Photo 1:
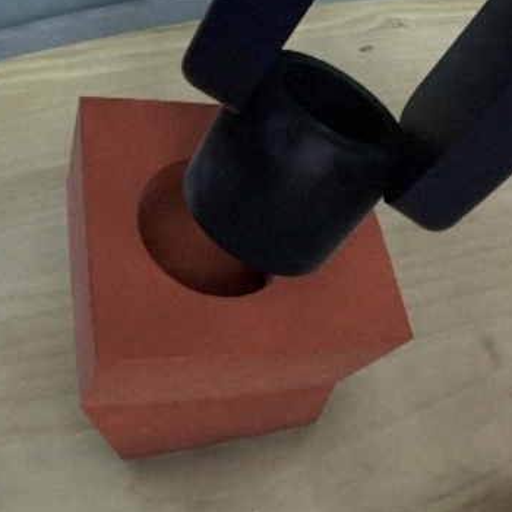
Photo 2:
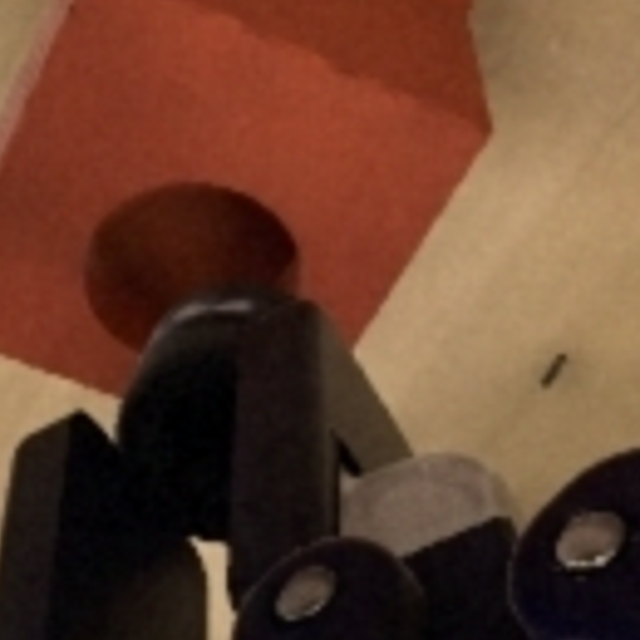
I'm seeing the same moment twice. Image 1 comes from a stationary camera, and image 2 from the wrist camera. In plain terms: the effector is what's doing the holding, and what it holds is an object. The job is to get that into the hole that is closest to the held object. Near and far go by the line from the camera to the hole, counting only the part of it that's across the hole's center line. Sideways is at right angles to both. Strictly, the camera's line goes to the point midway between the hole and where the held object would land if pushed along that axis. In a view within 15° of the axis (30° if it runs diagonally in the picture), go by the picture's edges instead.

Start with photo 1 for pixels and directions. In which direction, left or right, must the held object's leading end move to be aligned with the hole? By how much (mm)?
3.9 mm left
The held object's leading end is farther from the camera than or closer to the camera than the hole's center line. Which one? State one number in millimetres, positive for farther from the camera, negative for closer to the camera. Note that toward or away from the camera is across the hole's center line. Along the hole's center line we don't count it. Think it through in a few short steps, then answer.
Photo 1: leading end at (260,209), hole at (217,222)
Photo 2: leading end at (243,377), hole at (192,277)
Let g be the gap along the axis, d the offset away from photo 1's camera, and s the offset to the right in photo 1
s ≈ 3.9 mm
In photo 1 it looks 4.1 mm out along the axis: 0.58 g + 0.82 d - 0.03 s = 4.1
In photo 2 it looks 9.6 mm out along the axis: 0.58 g - 0.7 d - 0.42 s = 9.6
Solving: g = 13.8 mm, d = -4.6 mm
Answer: -4.6
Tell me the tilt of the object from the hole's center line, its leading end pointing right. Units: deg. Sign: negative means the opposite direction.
-1
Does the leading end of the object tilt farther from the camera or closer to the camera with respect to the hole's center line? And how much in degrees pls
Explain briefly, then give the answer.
If it were straight, the object would be seen about 39° from end-on
It's seen about 54° from end-on
Its tail end leans 54 - 39 = 15° farther from the camera, so its leading end points closer to the camera
Answer: 15° closer
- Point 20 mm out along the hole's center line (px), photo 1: (267,138)
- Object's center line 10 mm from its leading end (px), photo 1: (303,149)
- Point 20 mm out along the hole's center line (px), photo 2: (184,398)
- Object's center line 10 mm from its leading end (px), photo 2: (231,420)
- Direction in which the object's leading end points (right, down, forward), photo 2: [0.09, -0.32, 0.94]
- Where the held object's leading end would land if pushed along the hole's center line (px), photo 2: (245,296)
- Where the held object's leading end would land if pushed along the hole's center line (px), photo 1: (225,259)
